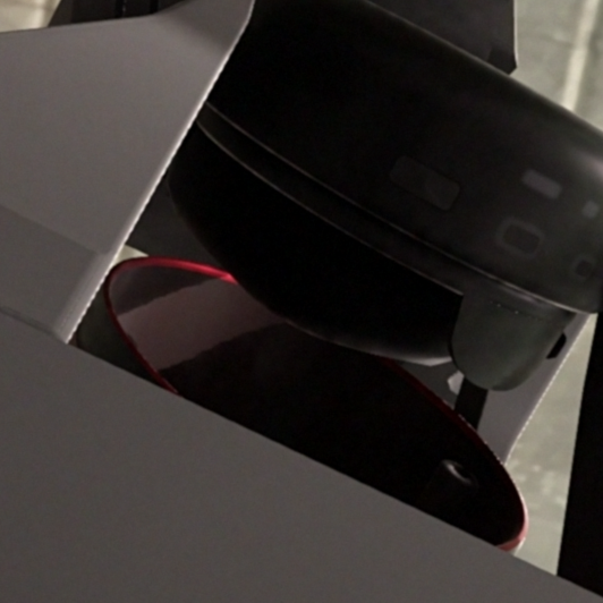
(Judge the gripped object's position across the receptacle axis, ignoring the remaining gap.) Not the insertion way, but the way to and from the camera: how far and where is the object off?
8.6 mm too far from the camera
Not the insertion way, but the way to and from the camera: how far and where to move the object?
8.6 mm closer to the camera
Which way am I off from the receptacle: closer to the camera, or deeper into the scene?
Deeper into the scene.
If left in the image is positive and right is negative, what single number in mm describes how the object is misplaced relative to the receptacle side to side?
+8.6 mm
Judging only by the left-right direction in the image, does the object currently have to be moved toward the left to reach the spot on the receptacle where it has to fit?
No
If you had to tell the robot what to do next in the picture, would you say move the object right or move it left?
I'd say move it right.
